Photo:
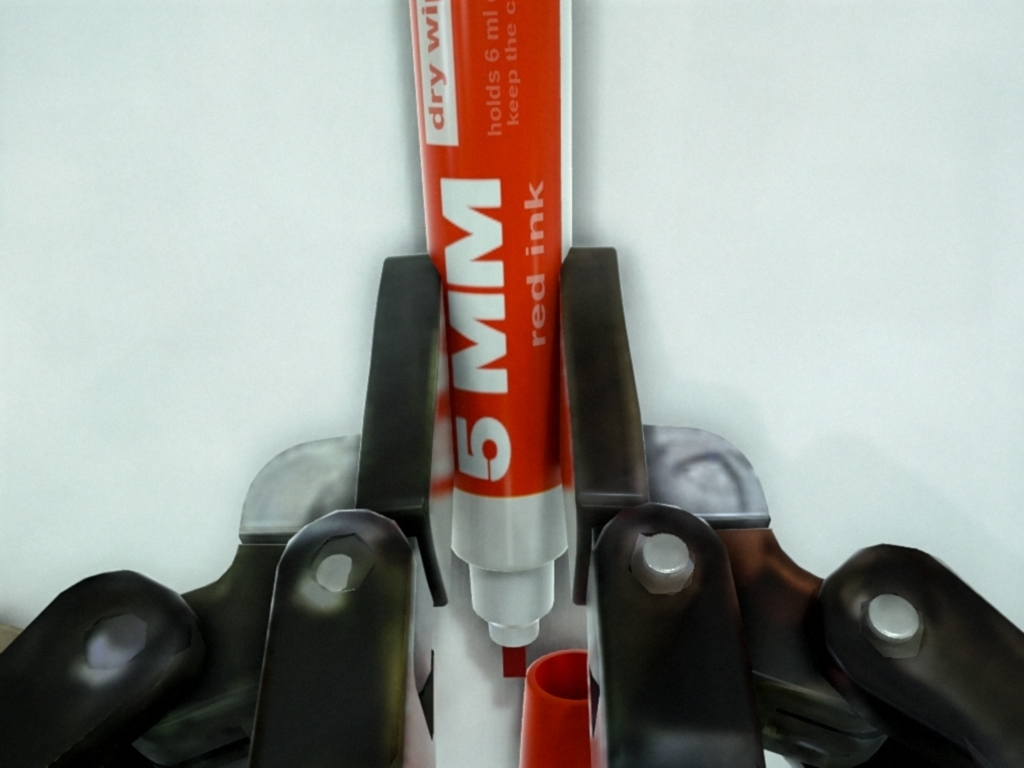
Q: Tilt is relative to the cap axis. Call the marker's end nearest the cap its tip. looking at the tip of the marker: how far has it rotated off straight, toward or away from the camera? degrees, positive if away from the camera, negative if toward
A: +4°
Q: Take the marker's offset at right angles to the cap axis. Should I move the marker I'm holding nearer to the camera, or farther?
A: I should move it farther.
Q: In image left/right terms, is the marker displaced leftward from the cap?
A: Yes
